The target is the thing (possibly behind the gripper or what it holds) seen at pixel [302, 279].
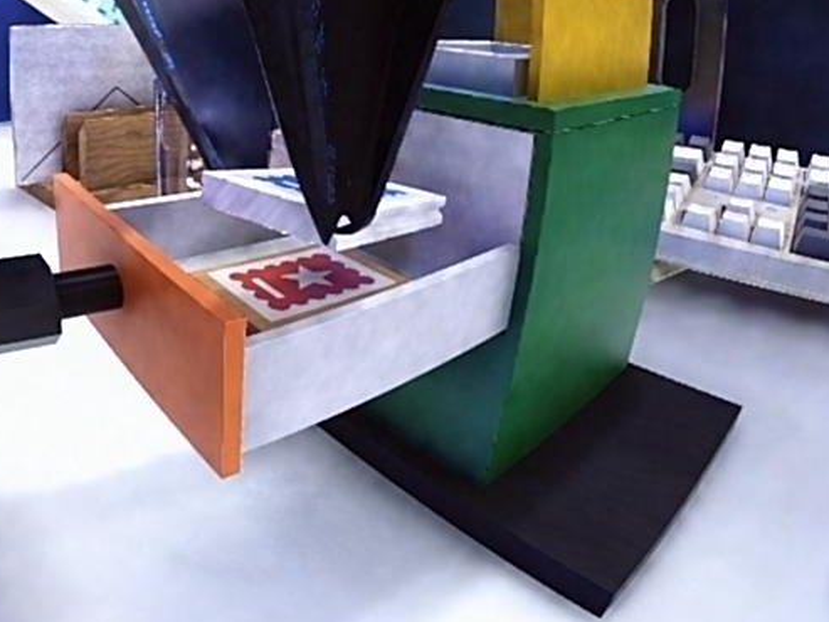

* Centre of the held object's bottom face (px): (327, 215)
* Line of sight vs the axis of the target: 65°
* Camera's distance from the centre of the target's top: 14.2 cm
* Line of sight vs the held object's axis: 78°
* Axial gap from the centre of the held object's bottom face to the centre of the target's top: 19.5 mm
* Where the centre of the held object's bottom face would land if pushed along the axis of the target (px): (321, 303)
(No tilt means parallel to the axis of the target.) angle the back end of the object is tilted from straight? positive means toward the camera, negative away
-7°
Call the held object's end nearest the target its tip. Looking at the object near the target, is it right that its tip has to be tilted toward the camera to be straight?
No
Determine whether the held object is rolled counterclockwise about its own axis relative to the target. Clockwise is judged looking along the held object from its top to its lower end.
Yes
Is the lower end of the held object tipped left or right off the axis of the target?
Left
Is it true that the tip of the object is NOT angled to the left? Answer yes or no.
no
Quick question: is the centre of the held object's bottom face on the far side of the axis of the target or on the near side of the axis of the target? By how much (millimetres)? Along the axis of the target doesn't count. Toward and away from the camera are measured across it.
Near side, 11.2 mm
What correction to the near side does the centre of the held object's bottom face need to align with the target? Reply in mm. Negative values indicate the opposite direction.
-11.2
